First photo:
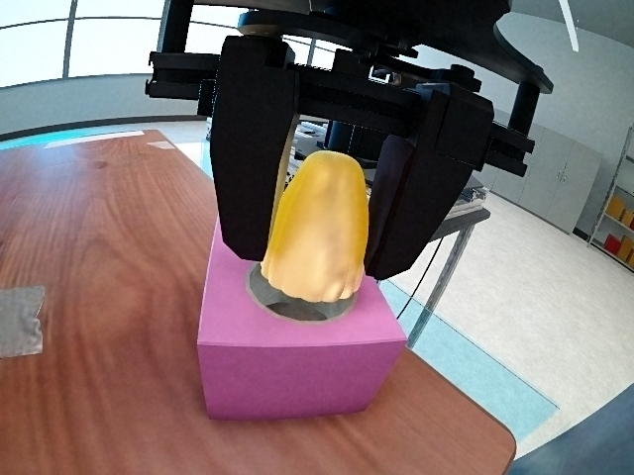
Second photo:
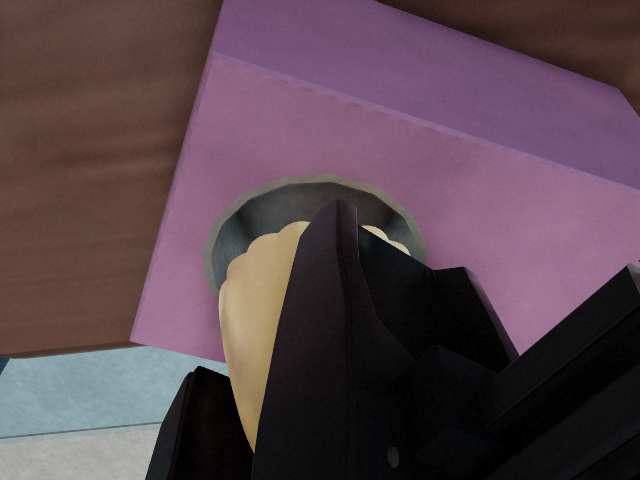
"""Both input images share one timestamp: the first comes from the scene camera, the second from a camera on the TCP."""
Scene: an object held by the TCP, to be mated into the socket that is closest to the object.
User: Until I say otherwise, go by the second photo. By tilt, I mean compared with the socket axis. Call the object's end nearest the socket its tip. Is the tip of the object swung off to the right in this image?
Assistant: No.
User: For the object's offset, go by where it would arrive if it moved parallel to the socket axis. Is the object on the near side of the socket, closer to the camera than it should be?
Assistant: No
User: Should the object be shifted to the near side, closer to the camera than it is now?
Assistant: Yes
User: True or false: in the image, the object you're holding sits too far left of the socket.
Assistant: False
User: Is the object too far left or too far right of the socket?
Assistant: right
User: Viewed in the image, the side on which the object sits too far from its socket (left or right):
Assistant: Right
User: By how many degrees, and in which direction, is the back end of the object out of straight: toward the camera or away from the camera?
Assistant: 3°, away from the camera
